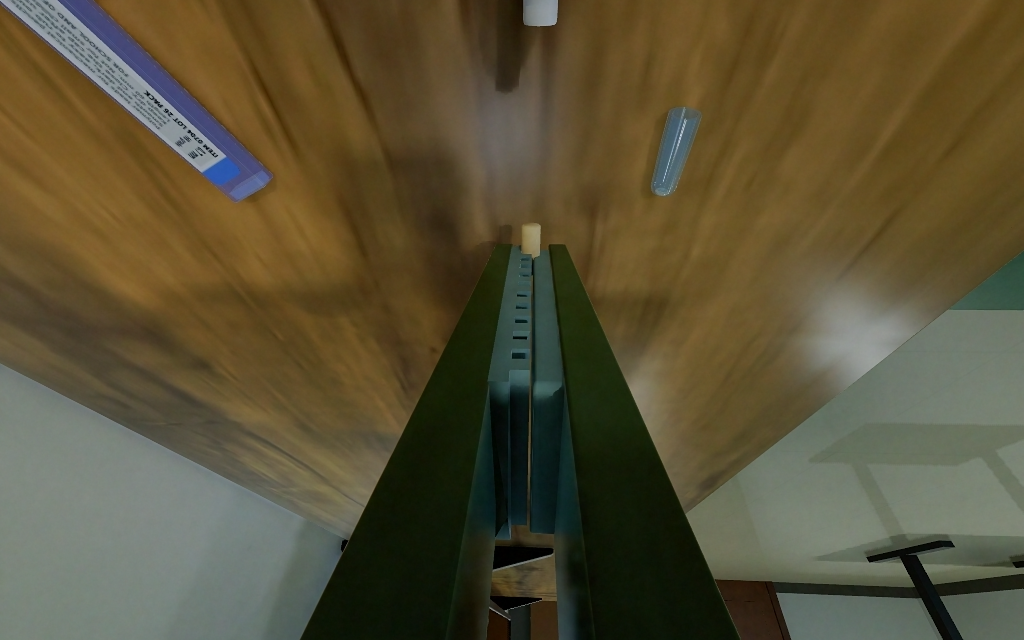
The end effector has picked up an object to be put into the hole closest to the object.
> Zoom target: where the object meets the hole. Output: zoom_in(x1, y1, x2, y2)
zoom_in(370, 0, 710, 340)
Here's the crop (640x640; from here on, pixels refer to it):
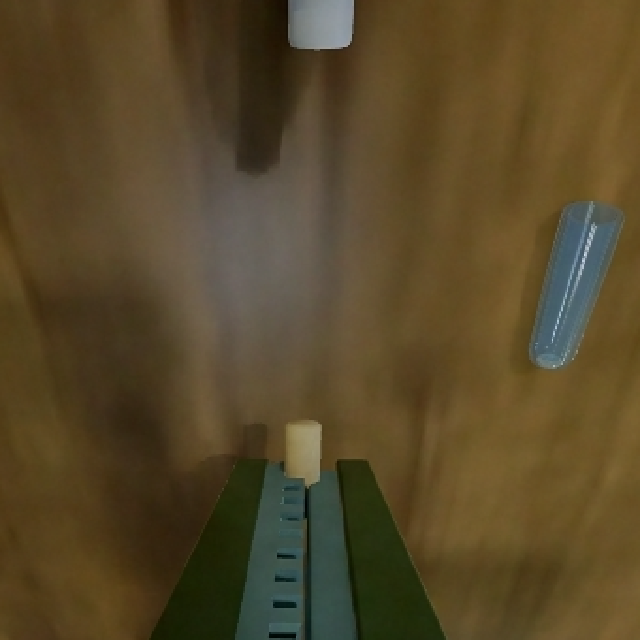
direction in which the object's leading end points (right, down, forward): [-0.01, -0.89, -0.46]
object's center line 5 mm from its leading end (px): (302, 471)
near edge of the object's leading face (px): (302, 427)
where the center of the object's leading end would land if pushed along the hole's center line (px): (308, 42)
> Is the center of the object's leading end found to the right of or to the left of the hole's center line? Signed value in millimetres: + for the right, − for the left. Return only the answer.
-0.8
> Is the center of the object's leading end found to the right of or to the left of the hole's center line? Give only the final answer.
left
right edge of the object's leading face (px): (321, 422)
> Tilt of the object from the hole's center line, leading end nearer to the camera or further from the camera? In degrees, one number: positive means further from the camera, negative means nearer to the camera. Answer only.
18
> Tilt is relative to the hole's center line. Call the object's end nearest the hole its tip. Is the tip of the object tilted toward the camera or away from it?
away
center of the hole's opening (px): (320, 44)
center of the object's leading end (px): (303, 422)
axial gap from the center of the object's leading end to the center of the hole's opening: 29.7 mm
